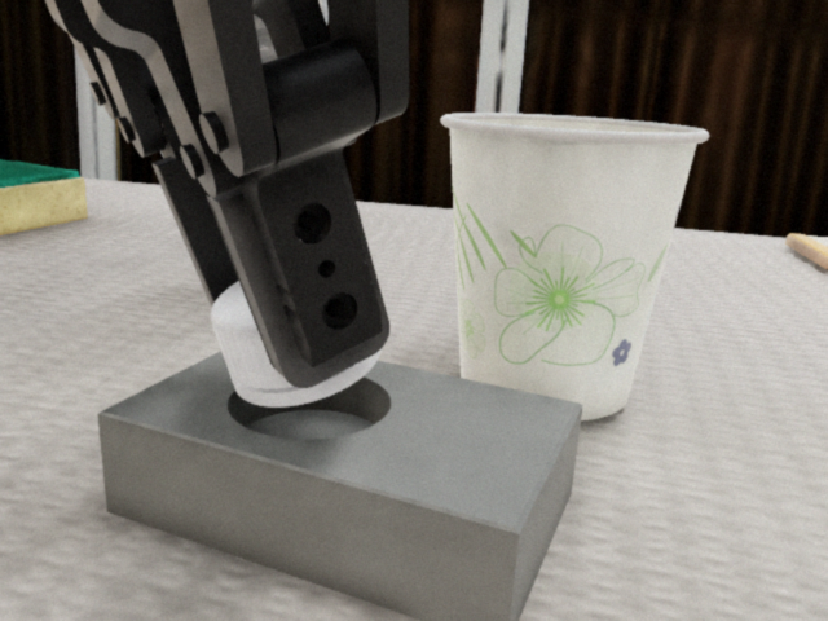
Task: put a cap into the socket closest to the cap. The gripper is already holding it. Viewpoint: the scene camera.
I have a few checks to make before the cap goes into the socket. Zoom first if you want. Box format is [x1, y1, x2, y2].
[140, 240, 480, 580]
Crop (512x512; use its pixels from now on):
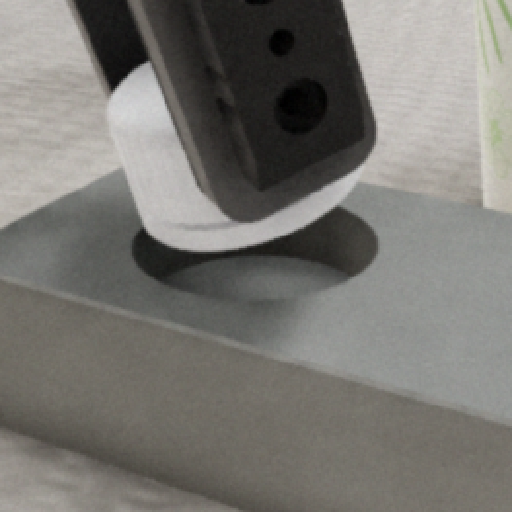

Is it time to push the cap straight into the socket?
Not yet. Swing the cap's top 16° to the right and 7° away from the viewer, pivoting on its bottom. Then slide it straight in.

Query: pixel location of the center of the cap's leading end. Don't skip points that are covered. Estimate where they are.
[254, 184]

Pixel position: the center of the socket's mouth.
[257, 241]

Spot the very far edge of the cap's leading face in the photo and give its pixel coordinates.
[251, 133]

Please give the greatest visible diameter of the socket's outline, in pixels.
245

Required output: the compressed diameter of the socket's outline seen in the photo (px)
106

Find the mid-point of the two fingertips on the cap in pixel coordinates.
[222, 92]

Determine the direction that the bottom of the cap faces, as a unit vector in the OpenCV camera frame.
[0.20, 0.87, 0.45]

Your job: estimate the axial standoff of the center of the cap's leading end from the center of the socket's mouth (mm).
8.8

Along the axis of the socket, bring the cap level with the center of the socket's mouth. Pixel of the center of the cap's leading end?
[254, 241]
